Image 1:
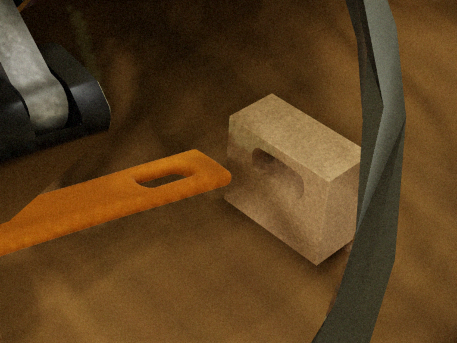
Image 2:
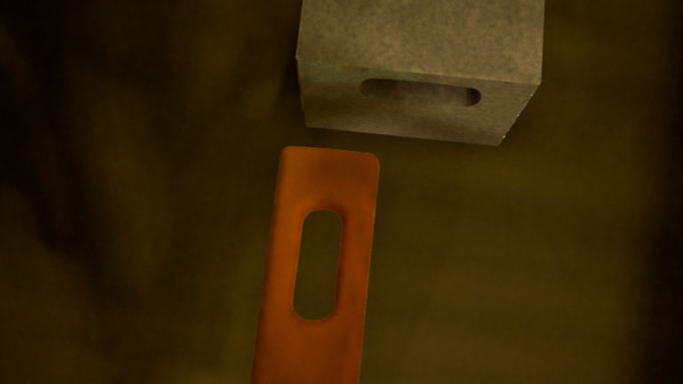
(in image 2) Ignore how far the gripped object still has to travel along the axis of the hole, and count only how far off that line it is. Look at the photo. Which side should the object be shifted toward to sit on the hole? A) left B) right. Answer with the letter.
B
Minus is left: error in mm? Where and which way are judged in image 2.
-19.1 mm
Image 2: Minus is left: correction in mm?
19.1 mm
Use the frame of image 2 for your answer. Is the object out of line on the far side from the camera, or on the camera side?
On the camera side, 0.9 mm.
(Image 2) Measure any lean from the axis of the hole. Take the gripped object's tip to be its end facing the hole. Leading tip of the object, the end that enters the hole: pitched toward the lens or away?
Away
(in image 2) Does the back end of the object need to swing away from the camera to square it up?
Yes
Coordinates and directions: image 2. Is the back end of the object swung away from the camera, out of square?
No
